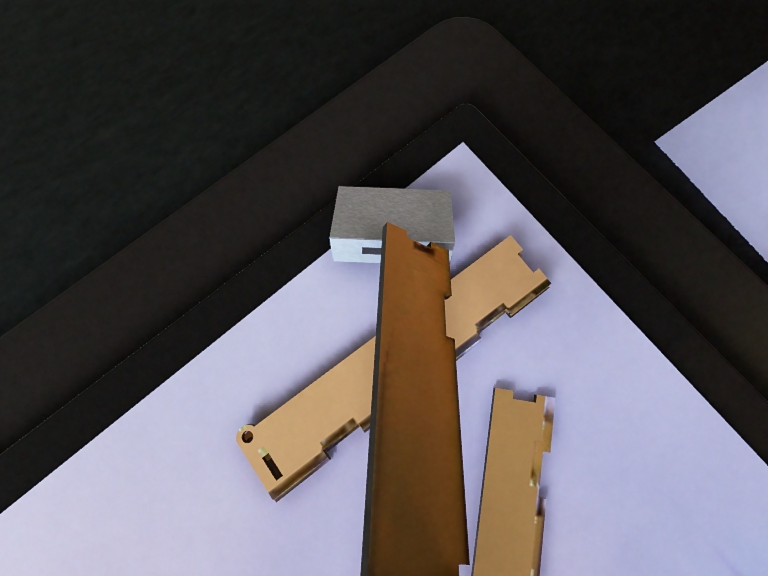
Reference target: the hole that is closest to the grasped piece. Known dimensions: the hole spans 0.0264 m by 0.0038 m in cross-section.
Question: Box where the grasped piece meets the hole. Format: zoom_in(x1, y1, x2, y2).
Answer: zoom_in(200, 150, 600, 550)
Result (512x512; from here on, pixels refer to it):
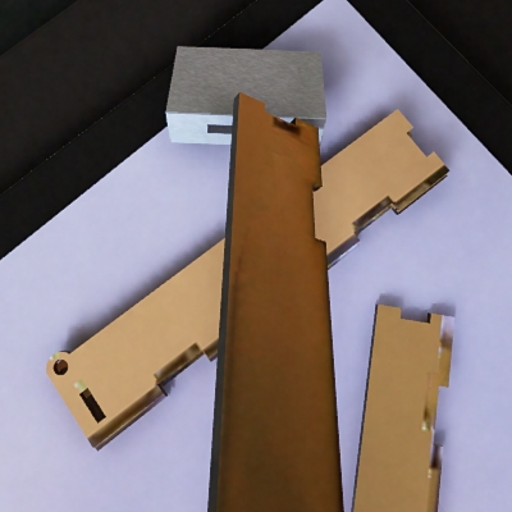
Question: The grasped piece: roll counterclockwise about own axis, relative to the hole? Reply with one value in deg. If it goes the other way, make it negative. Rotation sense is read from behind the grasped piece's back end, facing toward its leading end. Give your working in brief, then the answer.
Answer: Across its leading end, its midline runs from (236, 95) to (315, 130)
Matched to the hole, that would run from (230, 111) to (324, 115)
So it's rolled about 29° clockwise
Final answer: -29
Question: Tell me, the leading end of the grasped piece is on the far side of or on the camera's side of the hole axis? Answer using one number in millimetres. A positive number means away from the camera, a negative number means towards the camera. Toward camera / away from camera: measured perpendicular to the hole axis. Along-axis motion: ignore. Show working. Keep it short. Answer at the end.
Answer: Leading end at (277, 113), hole at (252, 130)
Gap along the axis ≈ 2.7 mm
Pushed straight in, it lands at (277, 106)
Its miss has a component of 24.3 px towards the camera
Scale that way ≈ 2.45 px/mm
Offset = 24.3 / 2.45 = 9.9 mm
Final answer: -9.9
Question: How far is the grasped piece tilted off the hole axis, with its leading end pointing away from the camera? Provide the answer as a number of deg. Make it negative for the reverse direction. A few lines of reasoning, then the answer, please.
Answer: Leading end at (277, 113)
50 mm back along its center line: (277, 285)
If it were straight, that would be at (278, 282)
The difference has a component of 3.6 px away from the camera
At about 2.04 px/mm, that's 3.6 / 2.04 = 1.8 mm
Its back end leans asin(1.8 / 50) = 2° that way, so its leading end points towards the camera
Final answer: -2
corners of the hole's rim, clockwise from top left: (207, 124), (298, 127), (296, 136), (207, 133)
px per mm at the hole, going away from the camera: 2.3
